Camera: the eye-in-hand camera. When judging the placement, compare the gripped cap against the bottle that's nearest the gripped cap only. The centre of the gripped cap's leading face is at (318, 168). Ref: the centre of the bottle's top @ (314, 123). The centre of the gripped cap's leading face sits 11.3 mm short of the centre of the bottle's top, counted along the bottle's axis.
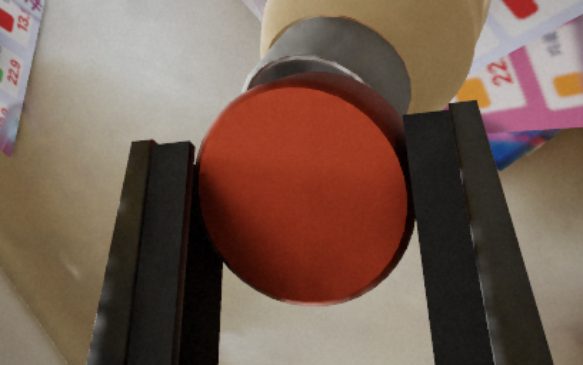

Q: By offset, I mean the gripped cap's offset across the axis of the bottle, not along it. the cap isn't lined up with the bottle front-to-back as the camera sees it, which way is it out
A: back, away from the camera

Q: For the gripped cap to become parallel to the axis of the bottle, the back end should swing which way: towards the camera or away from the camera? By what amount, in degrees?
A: 26.2° away

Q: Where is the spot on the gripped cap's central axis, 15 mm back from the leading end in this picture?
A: (303, 187)

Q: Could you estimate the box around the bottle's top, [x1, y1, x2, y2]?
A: [239, 51, 395, 189]

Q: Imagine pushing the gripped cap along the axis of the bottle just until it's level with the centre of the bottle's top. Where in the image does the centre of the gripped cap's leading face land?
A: (334, 137)

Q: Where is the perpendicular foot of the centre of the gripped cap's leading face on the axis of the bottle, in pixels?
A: (297, 153)

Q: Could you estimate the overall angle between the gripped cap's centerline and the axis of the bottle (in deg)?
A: 26.6
